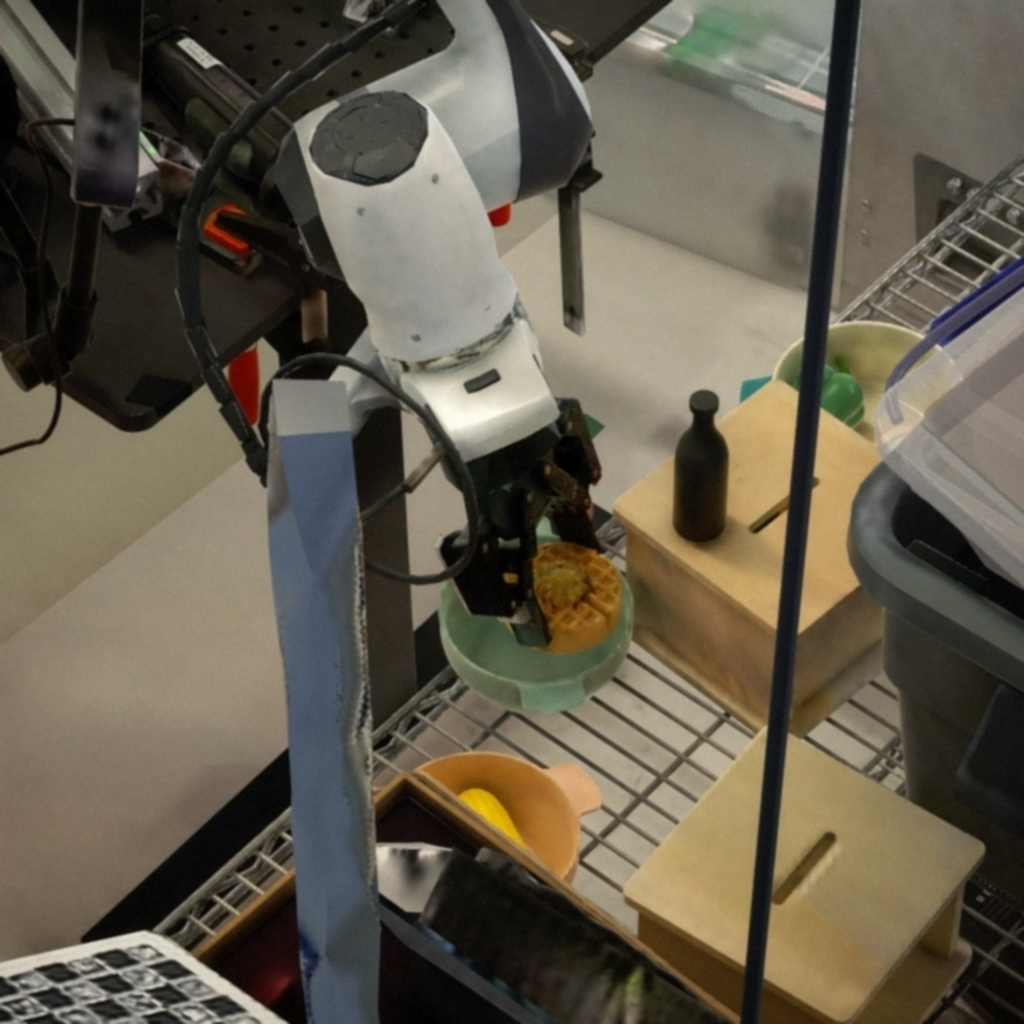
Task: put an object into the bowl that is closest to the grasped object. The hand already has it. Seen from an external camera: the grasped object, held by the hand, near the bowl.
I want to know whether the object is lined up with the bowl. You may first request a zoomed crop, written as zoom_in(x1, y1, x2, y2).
zoom_in(330, 350, 730, 750)
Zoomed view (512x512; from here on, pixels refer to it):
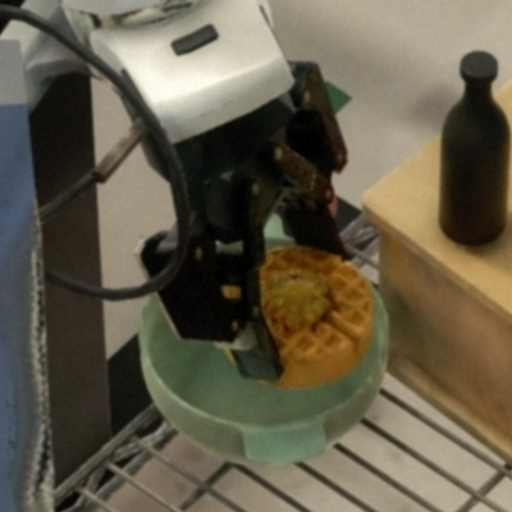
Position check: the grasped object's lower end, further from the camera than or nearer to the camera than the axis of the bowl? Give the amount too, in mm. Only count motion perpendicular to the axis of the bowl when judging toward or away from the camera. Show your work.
Lower end at (296,331), bowl at (263,330)
Gap along the axis ≈ 1.9 mm
Pushed straight in, it lands at (296,334)
Its miss has a component of 3.1 px nearer to the camera
Scale that way ≈ 1.62 px/mm
Offset = 3.1 / 1.62 = 1.9 mm
=> 1.9 mm nearer
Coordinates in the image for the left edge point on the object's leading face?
(220,330)
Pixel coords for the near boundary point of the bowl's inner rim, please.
(262,425)
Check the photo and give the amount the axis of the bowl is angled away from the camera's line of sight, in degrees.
40
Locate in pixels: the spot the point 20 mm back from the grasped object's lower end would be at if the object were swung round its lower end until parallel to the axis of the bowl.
(296,304)
